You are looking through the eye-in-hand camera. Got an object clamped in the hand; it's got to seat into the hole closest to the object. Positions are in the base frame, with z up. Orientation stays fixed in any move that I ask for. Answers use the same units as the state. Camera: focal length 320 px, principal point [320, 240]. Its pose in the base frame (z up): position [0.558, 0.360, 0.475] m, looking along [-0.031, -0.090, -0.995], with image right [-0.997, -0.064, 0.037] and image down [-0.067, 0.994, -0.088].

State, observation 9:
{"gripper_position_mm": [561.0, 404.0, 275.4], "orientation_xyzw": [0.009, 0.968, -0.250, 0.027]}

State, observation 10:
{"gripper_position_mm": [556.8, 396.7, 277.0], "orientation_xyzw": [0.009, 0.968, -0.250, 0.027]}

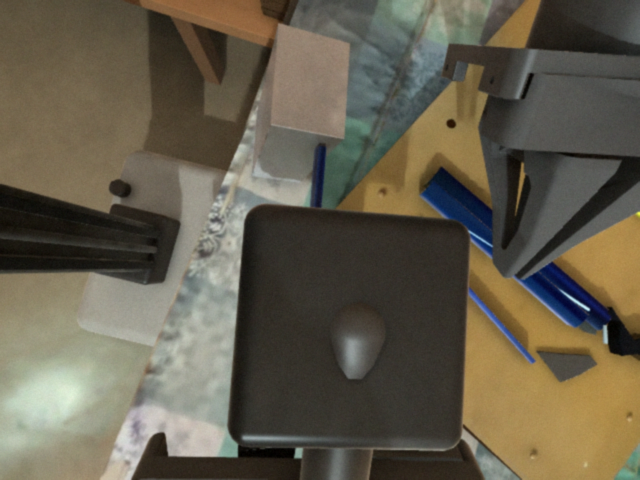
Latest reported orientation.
[0.009, 0.968, -0.250, 0.027]
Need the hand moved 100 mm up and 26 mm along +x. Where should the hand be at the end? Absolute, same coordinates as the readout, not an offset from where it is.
[582.8, 396.7, 377.0]
